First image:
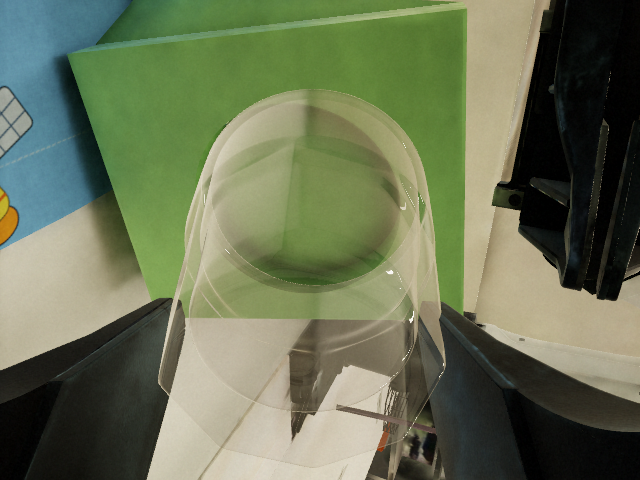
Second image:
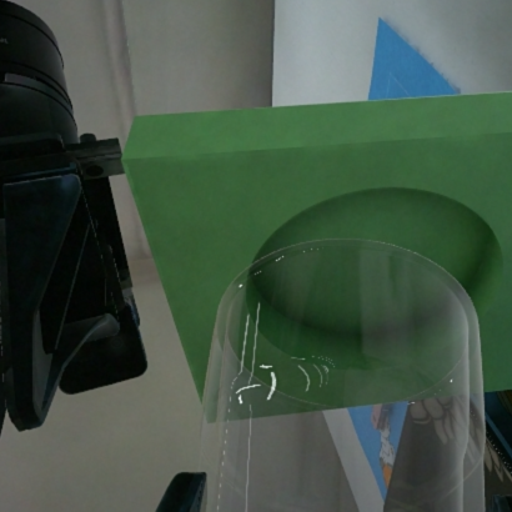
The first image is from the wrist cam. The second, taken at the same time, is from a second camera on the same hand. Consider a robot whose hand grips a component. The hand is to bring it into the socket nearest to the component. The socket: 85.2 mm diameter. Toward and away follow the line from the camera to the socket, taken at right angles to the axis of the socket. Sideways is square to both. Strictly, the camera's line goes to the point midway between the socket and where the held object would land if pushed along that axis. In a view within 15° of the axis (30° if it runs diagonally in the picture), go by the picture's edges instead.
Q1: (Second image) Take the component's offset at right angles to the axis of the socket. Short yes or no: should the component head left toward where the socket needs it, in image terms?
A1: No

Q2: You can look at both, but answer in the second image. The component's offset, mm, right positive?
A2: -11.7 mm

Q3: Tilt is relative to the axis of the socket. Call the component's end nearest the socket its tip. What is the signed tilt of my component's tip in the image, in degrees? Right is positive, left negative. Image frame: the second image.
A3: 8.0°

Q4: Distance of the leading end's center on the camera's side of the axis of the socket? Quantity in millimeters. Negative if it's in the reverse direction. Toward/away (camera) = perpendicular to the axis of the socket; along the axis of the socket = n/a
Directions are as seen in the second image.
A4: -6.7

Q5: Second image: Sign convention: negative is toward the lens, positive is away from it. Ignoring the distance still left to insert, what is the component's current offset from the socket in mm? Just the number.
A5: 6.7

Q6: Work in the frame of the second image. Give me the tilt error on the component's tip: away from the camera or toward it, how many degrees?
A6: Away from the camera, 2.4°

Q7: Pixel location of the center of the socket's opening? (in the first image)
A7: [295, 207]

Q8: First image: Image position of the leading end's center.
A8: [314, 200]

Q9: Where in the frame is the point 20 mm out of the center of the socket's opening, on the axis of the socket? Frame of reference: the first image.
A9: [283, 231]

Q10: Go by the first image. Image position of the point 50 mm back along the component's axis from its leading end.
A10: [307, 274]

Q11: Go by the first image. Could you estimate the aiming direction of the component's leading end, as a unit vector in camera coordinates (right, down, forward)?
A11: [0.03, -0.51, 0.86]

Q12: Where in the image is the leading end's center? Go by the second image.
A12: [347, 335]

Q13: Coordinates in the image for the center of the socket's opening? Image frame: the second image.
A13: [376, 291]

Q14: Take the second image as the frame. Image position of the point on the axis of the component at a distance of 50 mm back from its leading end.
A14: [340, 482]

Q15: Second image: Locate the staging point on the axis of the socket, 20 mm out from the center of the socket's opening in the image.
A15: [386, 338]

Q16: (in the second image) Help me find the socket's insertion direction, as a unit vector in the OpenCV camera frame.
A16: [-0.13, -0.66, 0.74]

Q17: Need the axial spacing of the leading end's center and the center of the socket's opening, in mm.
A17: 10.7 mm

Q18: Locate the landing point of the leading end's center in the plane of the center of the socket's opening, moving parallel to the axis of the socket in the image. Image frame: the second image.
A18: [344, 310]

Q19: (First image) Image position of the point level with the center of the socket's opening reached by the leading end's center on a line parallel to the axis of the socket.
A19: [318, 188]

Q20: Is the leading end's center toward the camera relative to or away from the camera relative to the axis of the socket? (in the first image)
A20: toward
